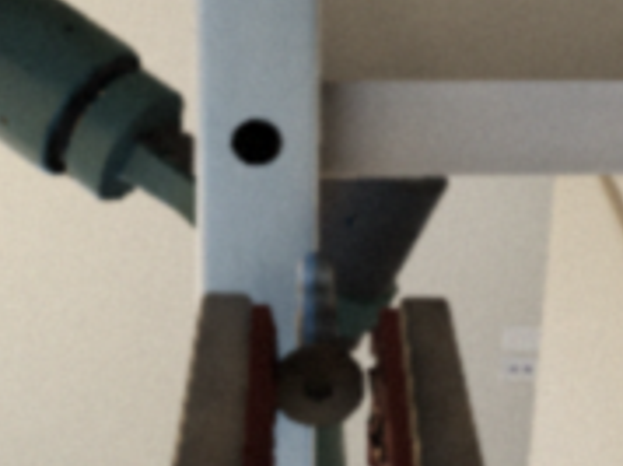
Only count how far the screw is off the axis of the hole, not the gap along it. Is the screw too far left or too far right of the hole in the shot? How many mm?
Right, 7 mm

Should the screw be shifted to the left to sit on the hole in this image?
Yes

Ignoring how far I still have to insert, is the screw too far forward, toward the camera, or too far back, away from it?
It's too far back.
